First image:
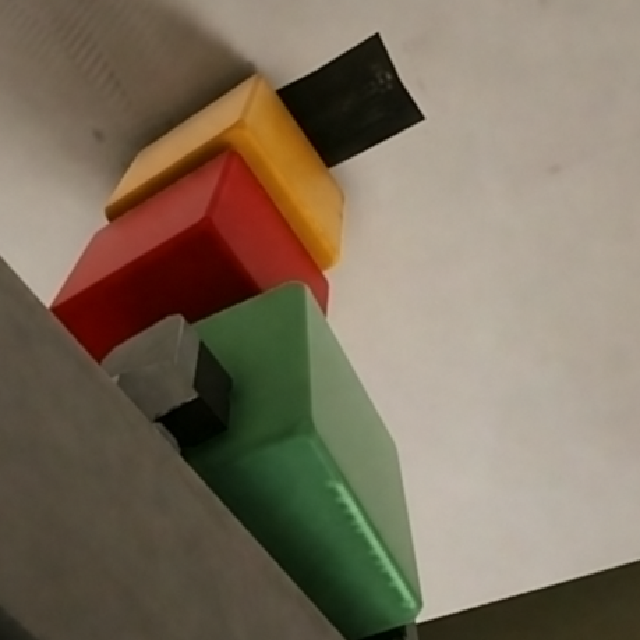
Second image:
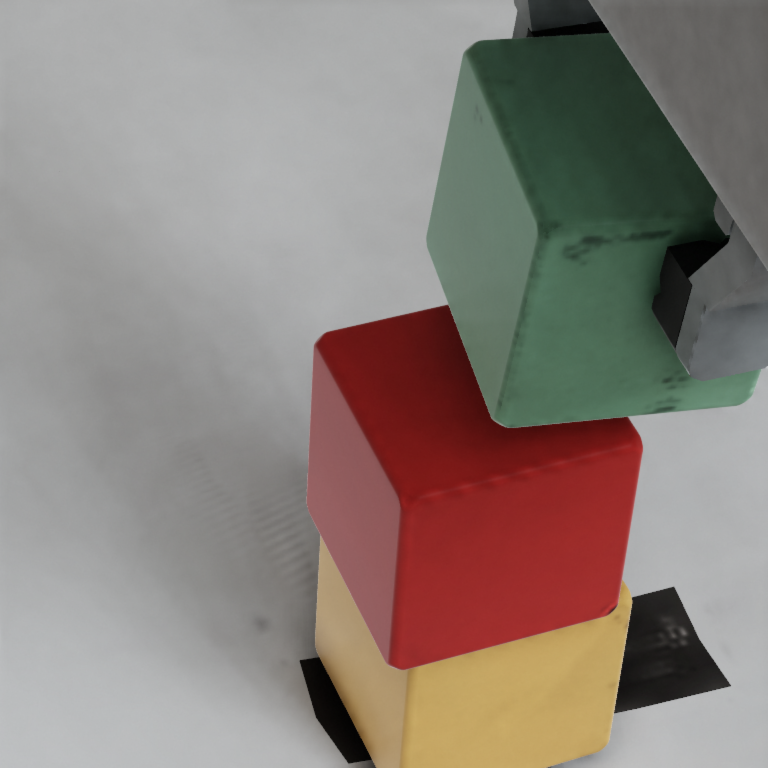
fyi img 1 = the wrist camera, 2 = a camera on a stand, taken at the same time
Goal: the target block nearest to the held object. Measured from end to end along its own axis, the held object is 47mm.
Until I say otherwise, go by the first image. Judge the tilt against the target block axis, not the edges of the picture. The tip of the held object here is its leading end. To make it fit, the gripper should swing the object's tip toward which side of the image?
Right
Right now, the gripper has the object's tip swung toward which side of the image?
Left
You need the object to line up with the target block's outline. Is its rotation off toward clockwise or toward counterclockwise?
It's off toward clockwise.
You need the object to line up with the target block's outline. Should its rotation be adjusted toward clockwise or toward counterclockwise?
It should be adjusted toward counterclockwise.
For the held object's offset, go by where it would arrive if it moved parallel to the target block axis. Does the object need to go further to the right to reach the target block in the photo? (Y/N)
N
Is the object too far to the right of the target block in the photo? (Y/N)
Y
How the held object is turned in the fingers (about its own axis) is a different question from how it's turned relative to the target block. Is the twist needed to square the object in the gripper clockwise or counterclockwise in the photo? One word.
counterclockwise
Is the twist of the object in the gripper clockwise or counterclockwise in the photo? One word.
clockwise
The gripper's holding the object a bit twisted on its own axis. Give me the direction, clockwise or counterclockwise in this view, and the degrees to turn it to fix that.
Counterclockwise, 7°
